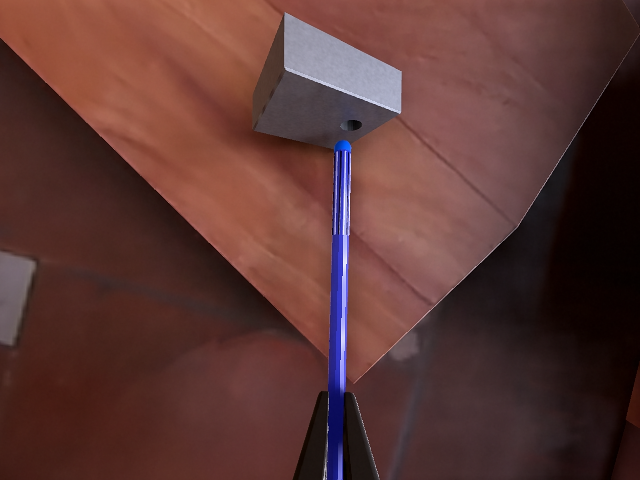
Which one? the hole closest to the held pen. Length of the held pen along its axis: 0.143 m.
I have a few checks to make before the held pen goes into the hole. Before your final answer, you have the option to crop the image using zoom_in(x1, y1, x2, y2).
zoom_in(260, 80, 410, 230)
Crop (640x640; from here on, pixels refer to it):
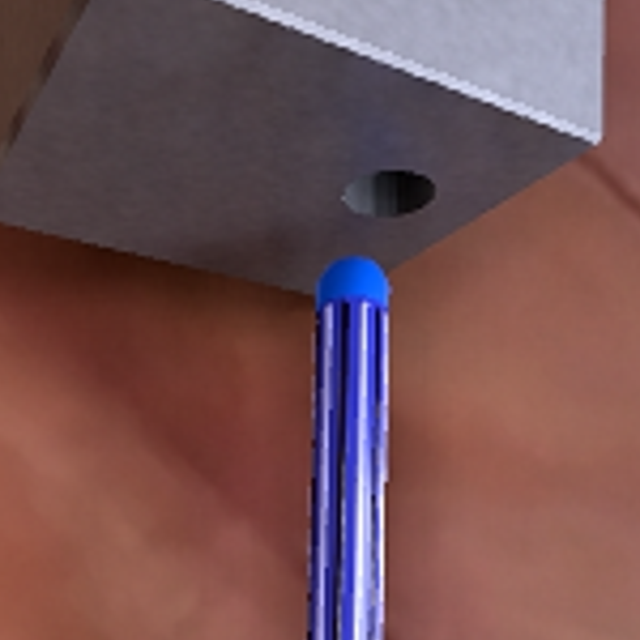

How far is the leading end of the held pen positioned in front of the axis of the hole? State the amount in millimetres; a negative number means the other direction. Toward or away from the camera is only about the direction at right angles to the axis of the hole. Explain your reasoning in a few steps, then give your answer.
Leading end at [352, 270], hole at [389, 194]
Gap along the axis ≈ 4.6 mm
Pushed straight in, it lands at [353, 221]
Its miss has a component of 25.6 px away from the viewer
Scale that way ≈ 5.32 px/mm
Offset = 25.6 / 5.32 = 4.8 mm
Final answer: -4.8

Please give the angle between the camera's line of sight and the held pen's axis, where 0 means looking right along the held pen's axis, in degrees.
63°

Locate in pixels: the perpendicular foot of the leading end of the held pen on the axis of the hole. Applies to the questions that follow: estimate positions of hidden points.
[388, 246]

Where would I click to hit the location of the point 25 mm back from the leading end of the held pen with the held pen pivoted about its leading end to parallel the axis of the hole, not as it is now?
[350, 537]
